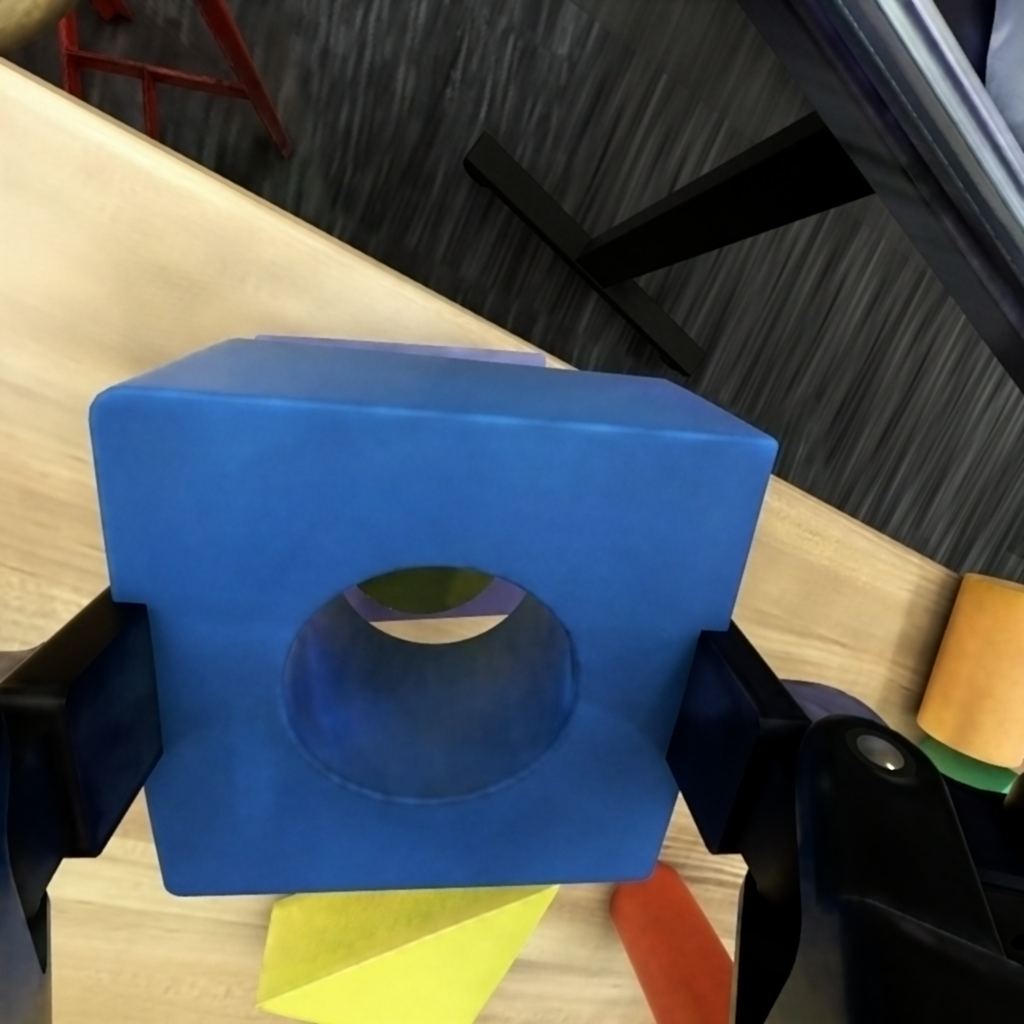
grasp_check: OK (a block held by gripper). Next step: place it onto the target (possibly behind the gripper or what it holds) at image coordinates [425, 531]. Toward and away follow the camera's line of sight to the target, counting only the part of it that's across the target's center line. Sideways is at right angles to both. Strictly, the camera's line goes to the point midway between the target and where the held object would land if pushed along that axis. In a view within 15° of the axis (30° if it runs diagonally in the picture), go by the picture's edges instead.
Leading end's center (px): (439,560)
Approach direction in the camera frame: [-0.26, -0.22, 0.94]
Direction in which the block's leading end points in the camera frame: [-0.11, -0.39, 0.91]
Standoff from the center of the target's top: 1.43 cm
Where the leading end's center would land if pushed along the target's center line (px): (429,540)
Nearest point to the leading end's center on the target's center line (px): (434,550)
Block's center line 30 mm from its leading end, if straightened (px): (468,623)

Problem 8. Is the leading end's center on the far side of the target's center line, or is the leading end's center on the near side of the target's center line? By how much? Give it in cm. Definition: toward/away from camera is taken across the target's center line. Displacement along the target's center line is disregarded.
Far side, 0.22 cm

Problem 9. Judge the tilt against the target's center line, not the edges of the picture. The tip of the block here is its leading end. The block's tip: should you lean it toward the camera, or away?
away

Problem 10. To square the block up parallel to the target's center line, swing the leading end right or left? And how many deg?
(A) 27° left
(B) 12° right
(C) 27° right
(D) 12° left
D

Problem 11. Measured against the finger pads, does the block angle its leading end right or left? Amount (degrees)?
Left, 1°

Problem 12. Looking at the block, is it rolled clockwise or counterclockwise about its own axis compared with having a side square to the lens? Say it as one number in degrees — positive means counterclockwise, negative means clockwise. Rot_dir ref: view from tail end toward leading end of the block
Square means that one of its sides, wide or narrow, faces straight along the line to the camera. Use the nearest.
-2
